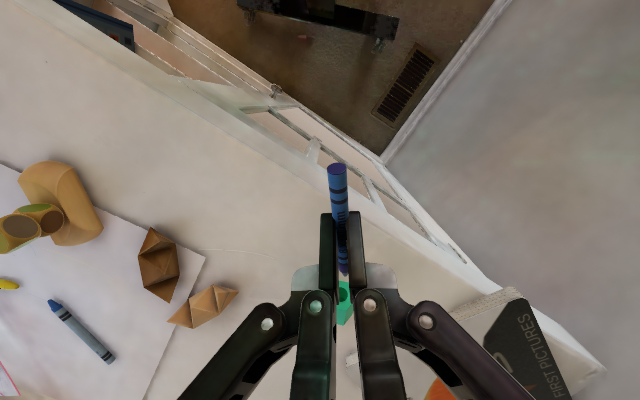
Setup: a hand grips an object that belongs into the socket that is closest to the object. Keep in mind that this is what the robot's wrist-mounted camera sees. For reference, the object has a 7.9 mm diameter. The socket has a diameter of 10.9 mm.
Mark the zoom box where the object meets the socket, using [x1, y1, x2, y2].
[310, 230, 410, 330]
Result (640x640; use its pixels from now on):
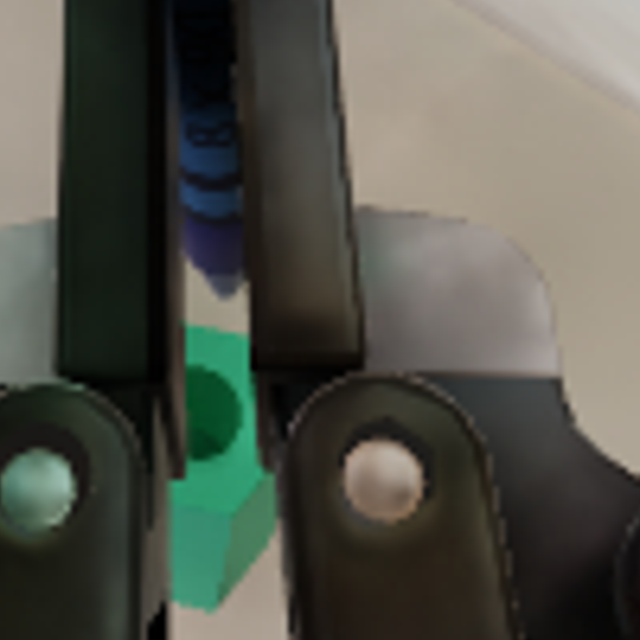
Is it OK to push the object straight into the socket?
No. Swing the object's back end 6° right and 5° to the near side, pivoting on its leading end. Move the object 0.2 cm left. Then slide it straight in.
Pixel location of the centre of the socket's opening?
(195, 412)
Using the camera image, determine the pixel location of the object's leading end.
(226, 288)
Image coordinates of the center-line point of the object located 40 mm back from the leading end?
(206, 47)
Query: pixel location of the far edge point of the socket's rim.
(200, 366)
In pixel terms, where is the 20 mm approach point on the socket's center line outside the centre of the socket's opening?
(202, 349)
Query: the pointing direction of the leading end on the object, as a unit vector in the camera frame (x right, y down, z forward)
[0.11, 0.70, 0.71]
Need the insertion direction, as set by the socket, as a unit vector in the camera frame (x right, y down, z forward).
[0.03, 0.62, 0.78]
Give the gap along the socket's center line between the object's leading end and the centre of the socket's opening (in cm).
3.6 cm
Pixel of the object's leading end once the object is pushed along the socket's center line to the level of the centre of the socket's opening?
(210, 411)
